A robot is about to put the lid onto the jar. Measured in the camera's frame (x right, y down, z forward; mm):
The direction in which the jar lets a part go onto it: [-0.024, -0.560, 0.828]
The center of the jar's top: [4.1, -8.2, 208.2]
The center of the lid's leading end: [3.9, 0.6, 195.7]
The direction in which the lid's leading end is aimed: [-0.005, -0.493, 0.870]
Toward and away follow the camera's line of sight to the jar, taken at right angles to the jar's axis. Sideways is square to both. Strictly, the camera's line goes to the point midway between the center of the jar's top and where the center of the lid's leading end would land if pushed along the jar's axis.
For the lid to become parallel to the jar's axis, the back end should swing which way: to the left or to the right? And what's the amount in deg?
1 degree right
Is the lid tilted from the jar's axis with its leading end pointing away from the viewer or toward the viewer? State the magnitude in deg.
5 degrees away
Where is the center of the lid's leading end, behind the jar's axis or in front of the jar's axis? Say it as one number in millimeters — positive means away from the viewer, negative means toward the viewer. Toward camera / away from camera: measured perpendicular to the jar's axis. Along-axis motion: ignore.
0.2
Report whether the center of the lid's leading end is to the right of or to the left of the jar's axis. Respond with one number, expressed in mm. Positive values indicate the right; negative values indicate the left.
-0.6
